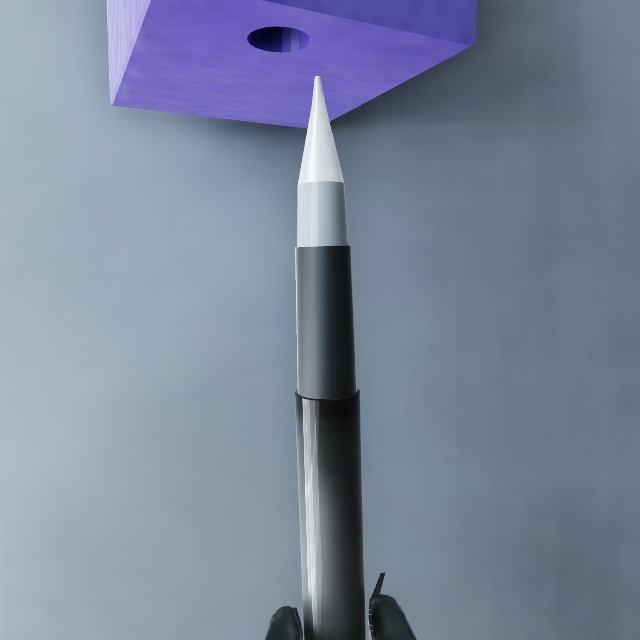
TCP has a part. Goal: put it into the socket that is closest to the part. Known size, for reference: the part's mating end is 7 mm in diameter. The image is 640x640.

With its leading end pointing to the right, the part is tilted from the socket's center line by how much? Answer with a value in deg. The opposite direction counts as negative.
-2
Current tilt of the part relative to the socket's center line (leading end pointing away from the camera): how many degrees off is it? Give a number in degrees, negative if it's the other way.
-1
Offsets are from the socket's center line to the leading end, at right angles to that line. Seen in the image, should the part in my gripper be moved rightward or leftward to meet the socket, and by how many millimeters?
Leftward, 5.5 mm
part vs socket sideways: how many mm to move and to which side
5.5 mm, left
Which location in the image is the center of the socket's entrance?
[279, 40]
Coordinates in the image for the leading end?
[317, 77]
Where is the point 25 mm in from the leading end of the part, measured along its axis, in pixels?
[323, 253]
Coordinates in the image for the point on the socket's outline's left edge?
[247, 39]
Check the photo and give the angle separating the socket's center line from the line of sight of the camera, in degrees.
69°
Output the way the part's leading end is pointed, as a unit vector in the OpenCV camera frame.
[-0.03, -0.99, -0.12]
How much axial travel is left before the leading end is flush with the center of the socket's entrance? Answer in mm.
5.0 mm
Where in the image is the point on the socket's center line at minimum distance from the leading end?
[279, 76]
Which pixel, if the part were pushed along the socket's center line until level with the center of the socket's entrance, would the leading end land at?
[317, 40]
